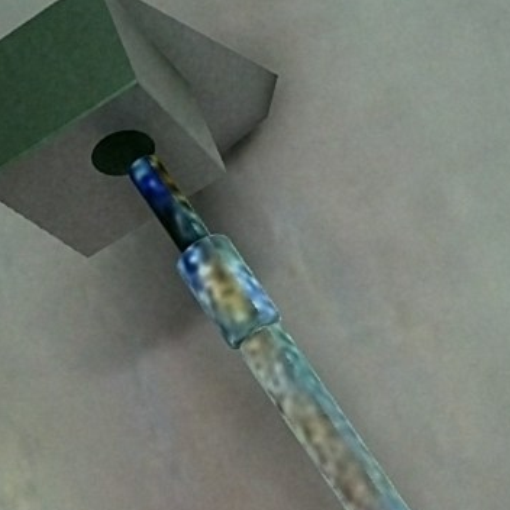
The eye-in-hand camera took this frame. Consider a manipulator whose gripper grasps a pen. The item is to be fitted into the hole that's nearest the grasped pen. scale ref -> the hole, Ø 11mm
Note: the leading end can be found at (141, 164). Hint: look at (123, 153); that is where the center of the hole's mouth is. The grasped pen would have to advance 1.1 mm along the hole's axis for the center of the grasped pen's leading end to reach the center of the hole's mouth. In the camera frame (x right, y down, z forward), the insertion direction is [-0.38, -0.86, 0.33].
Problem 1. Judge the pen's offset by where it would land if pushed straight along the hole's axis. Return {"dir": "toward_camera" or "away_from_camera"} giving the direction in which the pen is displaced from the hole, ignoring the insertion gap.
{"dir": "away_from_camera"}
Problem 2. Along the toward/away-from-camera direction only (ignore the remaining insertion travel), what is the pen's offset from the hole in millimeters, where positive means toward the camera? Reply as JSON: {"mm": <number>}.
{"mm": -2.6}
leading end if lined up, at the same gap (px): (125, 158)
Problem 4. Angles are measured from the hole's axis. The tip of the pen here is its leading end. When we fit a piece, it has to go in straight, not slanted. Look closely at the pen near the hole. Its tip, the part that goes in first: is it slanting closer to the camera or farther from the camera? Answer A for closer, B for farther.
A
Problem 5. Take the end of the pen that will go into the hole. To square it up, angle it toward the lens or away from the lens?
Away from the lens
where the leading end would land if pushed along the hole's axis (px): (139, 159)
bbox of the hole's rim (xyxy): [91, 129, 155, 176]
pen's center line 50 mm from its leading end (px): (299, 396)
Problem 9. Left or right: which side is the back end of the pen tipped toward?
Right
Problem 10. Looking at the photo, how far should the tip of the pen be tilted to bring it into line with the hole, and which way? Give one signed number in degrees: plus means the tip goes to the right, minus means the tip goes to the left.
12°
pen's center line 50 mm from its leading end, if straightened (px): (238, 409)
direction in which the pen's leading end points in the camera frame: [-0.56, -0.81, 0.15]
